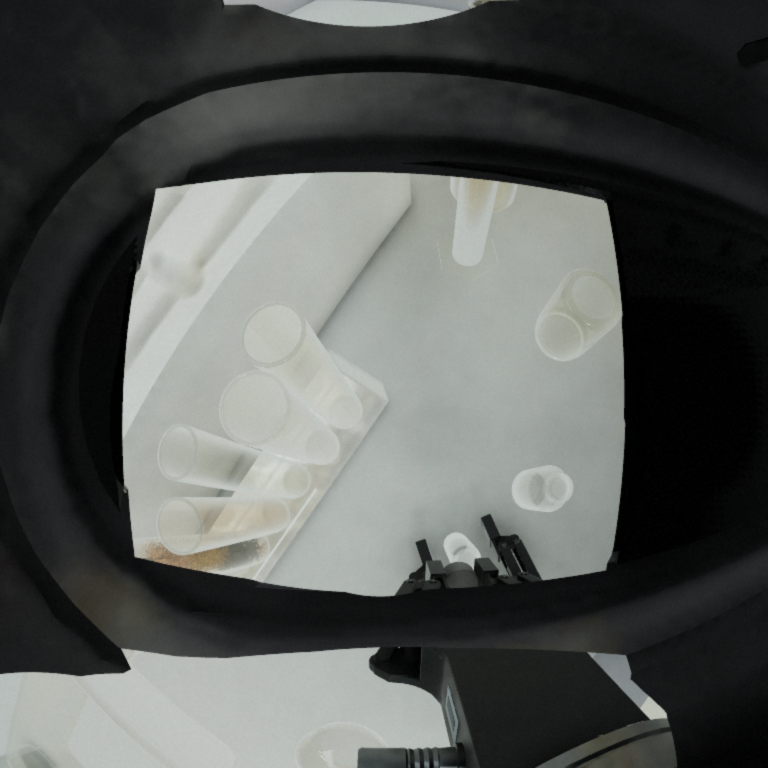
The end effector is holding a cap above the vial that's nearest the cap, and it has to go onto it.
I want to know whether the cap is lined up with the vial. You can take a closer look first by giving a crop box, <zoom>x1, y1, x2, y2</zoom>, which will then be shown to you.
<zoom>390, 510, 490, 610</zoom>
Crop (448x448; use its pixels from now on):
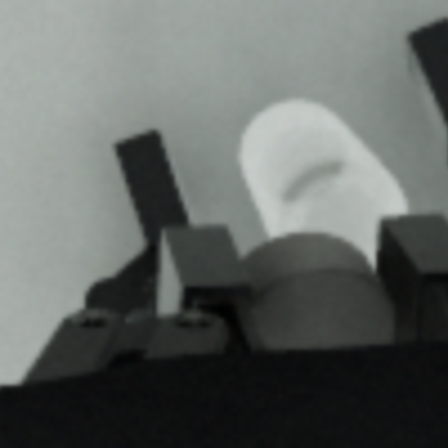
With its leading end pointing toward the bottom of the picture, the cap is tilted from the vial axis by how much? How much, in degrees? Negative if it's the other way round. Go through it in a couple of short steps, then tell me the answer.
Leading end at (296, 302)
10 mm back along its center line: (312, 337)
If it were straight, that would be at (304, 321)
The difference has a component of 17.3 px toward the bottom of the picture
At about 7.94 px/mm, that's 17.3 / 7.94 = 2.2 mm
Its tail end leans asin(2.2 / 10) = 13° that way, so its leading end points toward the top of the picture
Answer: -13
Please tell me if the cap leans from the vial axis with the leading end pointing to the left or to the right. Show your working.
Leading end at (296, 302)
10 mm back along its center line: (312, 337)
If it were straight, that would be at (304, 321)
The difference has a component of 8.6 px to the right
At about 8.5 px/mm, that's 8.6 / 8.5 = 1.0 mm
Its tail end leans asin(1.0 / 10) = 6° that way, so its leading end points to the left
Answer: left
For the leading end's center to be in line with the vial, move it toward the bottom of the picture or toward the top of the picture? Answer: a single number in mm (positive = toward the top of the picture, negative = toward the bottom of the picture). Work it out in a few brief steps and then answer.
Leading end at (296, 302), vial at (349, 238)
Gap along the axis ≈ 27.6 mm
Pushed straight on, it lands at (278, 257)
Its miss has a component of 16.3 px toward the bottom of the picture
Scale that way ≈ 6.85 px/mm
Offset = 16.3 / 6.85 = 2.4 mm
Answer: 2.4
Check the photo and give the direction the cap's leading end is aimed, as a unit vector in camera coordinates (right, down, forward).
[-0.01, 0.05, 1.00]
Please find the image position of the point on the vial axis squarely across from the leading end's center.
(376, 280)
